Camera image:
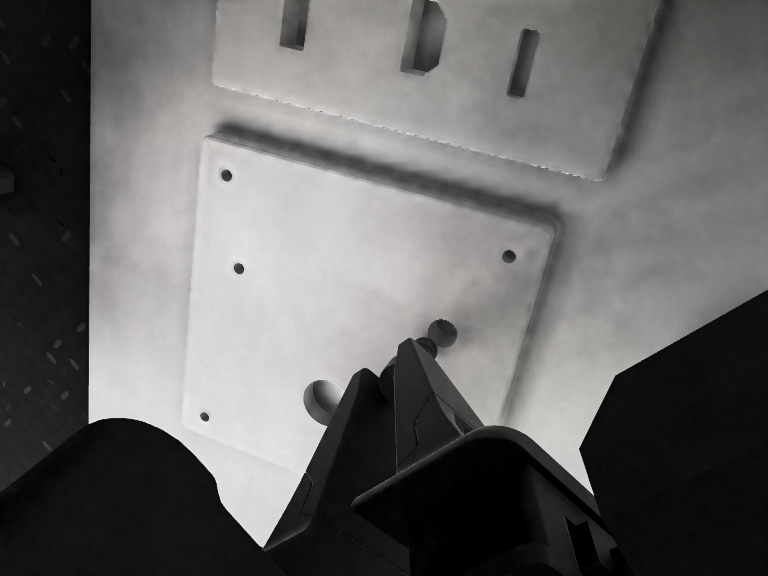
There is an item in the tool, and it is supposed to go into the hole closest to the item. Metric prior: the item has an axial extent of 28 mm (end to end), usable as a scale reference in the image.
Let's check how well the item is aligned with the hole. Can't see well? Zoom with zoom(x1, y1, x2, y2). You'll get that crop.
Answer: zoom(380, 270, 490, 380)
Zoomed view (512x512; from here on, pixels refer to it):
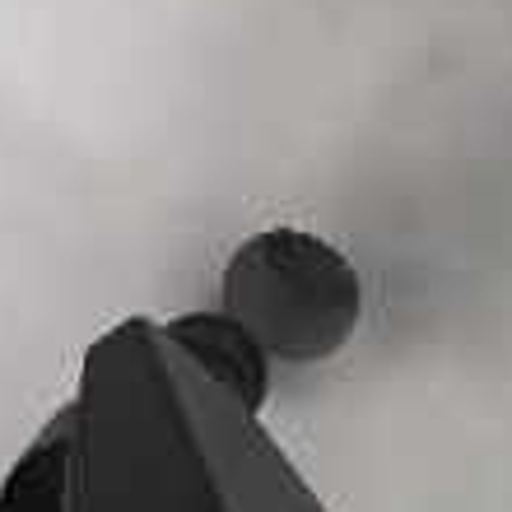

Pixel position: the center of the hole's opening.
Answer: [290, 296]

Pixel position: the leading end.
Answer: [208, 369]

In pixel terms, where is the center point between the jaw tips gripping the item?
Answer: [58, 459]

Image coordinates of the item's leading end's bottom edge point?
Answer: [205, 428]

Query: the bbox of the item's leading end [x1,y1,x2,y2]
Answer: [146, 310, 270, 428]

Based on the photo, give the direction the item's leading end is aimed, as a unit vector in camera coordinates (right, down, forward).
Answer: [0.27, -0.26, 0.93]

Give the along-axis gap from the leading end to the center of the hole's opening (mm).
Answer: 2.2 mm

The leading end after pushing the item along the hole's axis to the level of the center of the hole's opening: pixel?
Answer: [217, 355]

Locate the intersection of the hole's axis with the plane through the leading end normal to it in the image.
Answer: [281, 309]

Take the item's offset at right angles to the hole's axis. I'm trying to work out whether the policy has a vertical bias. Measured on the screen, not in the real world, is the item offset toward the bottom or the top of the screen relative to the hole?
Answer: Bottom

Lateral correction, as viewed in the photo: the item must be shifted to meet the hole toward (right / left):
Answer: Right

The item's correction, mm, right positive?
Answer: 4.8 mm

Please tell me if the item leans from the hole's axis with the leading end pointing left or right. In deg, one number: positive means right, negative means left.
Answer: -4

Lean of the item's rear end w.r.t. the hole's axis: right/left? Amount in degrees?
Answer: Right, 4°
